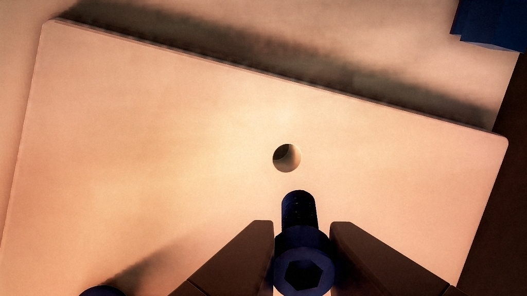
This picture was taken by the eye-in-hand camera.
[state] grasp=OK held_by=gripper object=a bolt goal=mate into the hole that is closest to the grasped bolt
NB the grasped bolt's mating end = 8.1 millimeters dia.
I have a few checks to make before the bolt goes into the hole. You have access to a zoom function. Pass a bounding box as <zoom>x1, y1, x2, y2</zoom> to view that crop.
<zoom>160, 46, 410, 296</zoom>
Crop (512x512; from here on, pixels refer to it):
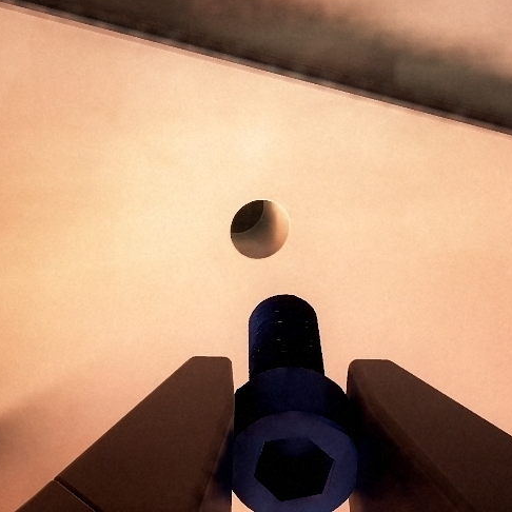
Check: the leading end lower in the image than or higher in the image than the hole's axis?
lower
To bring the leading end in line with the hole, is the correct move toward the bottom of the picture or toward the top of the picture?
up
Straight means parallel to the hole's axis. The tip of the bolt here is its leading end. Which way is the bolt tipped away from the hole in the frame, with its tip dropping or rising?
rising
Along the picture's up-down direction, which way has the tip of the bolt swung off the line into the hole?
Upward
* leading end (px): (282, 322)
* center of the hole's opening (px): (260, 229)
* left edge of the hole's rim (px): (230, 231)
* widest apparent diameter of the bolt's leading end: 70 px
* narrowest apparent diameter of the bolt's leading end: 61 px
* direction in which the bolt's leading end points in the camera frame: [0.03, -0.38, 0.92]
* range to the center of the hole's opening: 16.3 cm
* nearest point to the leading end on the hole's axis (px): (343, 312)
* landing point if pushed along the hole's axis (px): (211, 236)
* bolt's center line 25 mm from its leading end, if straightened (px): (358, 414)
